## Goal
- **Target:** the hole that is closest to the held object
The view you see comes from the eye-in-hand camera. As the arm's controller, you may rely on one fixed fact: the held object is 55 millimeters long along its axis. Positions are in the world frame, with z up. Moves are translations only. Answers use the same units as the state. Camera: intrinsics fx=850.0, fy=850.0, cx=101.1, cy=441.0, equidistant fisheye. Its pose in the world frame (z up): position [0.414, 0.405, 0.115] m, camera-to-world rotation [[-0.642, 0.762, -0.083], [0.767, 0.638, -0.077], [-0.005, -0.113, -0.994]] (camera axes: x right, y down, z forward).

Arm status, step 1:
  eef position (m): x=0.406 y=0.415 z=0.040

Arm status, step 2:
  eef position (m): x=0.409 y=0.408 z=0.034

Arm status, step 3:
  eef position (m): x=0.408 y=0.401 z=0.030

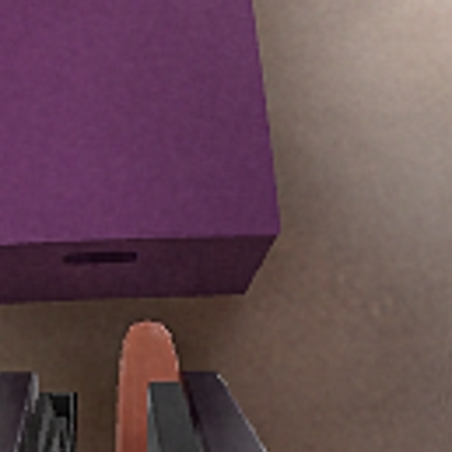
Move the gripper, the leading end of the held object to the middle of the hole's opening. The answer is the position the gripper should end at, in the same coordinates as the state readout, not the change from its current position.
x=0.405 y=0.392 z=0.028
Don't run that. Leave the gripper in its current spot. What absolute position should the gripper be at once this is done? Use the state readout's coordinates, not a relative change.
x=0.408 y=0.401 z=0.030
